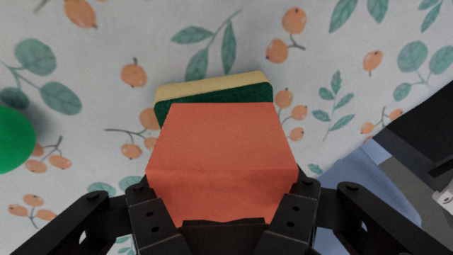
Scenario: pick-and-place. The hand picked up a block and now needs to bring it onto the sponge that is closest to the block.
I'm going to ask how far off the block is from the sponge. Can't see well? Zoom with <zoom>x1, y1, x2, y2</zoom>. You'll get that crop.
<zoom>110, 10, 340, 240</zoom>
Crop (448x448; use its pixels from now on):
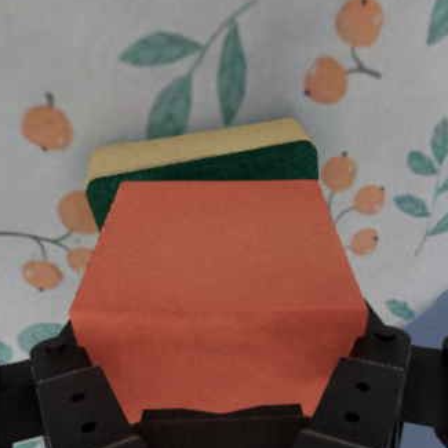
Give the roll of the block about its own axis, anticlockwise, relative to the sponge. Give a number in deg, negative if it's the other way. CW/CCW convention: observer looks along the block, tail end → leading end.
-8
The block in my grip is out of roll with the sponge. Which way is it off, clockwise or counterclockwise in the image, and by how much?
Clockwise, by 8°.
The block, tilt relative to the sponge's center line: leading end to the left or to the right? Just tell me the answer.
Right
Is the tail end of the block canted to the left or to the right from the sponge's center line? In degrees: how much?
6° left
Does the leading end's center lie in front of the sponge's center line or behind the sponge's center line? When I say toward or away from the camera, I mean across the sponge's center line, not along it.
In front
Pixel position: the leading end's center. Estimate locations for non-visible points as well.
(221, 256)
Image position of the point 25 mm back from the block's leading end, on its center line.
(222, 298)
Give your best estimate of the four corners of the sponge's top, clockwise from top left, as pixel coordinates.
(80, 184), (319, 141), (322, 261), (122, 300)
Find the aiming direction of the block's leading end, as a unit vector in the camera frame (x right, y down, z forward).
[-0.03, -0.54, 0.84]
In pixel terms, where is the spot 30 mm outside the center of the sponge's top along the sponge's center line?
(220, 264)
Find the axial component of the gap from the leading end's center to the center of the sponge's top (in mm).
36.1
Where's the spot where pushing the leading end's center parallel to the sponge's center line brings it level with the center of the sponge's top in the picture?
(212, 211)
